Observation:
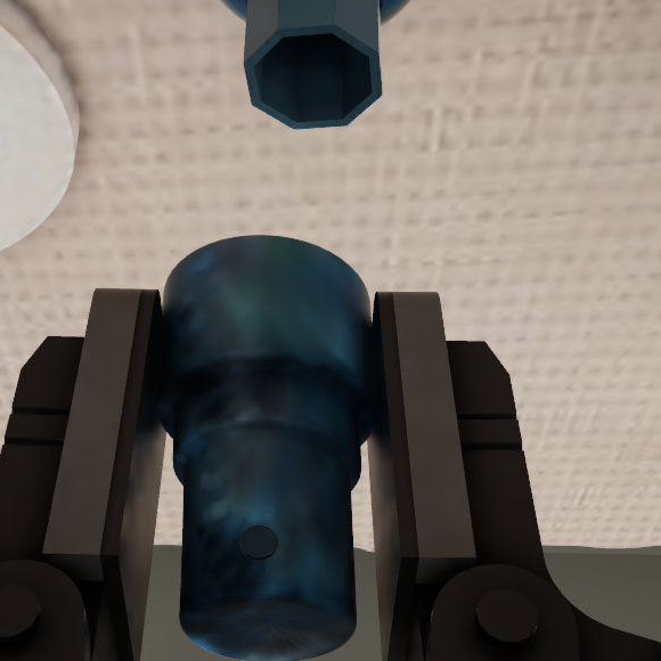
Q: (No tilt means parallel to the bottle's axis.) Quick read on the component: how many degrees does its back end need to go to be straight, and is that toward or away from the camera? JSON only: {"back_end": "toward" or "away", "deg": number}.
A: {"back_end": "away", "deg": 3}
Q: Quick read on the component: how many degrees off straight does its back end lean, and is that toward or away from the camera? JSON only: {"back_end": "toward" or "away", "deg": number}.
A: {"back_end": "toward", "deg": 3}
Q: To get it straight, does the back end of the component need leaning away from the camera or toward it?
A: Away from the camera
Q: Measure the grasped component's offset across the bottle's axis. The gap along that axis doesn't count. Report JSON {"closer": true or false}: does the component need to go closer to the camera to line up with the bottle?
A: {"closer": true}
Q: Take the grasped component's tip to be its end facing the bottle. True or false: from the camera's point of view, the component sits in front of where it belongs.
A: False
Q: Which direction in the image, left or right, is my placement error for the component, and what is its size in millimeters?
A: Left, 5.4 mm
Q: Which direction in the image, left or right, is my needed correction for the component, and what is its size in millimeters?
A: Right, 5.4 mm
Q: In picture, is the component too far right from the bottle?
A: No
